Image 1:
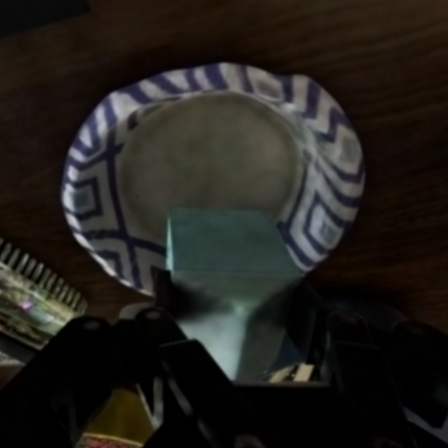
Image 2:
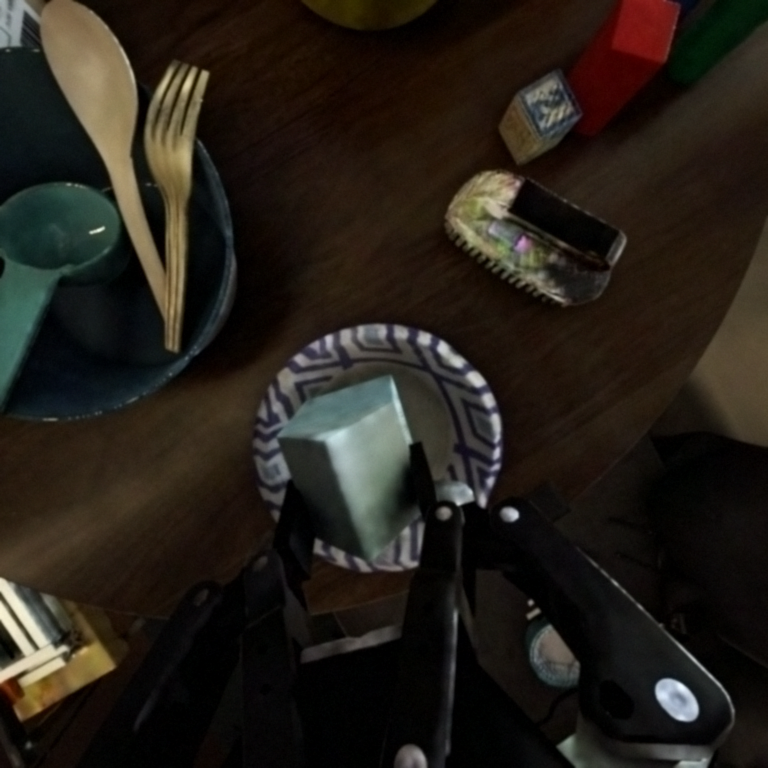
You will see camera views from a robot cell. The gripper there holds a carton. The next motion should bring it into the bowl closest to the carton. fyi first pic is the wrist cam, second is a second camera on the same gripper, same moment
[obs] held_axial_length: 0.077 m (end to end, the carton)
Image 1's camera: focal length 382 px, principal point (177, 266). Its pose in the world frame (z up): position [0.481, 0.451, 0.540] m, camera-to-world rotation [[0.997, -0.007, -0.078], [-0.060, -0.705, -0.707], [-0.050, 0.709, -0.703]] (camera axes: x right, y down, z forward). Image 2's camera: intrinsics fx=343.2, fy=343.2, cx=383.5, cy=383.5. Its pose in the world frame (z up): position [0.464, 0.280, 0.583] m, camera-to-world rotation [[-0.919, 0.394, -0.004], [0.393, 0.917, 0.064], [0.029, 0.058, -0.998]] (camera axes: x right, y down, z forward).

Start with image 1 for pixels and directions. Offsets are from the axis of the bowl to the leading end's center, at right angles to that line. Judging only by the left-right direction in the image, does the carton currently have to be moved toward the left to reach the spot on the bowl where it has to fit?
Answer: Yes
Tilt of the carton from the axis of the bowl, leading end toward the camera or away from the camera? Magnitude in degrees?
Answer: 8° away
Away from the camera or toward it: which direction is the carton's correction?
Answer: Toward the camera.
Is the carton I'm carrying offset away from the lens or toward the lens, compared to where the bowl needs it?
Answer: It's offset away from the lens.
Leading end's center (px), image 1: (213, 250)
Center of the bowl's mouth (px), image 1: (208, 216)
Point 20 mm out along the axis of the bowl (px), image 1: (208, 242)
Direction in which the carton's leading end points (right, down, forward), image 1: [-0.04, -0.59, 0.80]
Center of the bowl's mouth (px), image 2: (379, 452)
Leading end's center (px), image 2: (362, 428)
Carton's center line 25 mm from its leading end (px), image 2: (359, 446)
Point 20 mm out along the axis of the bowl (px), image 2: (380, 462)
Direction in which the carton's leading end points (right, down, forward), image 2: [0.00, -0.23, 0.97]
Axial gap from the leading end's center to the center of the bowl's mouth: 6 mm
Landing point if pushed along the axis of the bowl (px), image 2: (362, 426)
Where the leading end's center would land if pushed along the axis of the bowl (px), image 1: (213, 243)
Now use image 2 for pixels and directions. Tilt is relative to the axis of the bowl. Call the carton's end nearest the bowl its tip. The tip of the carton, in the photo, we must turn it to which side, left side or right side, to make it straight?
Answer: left
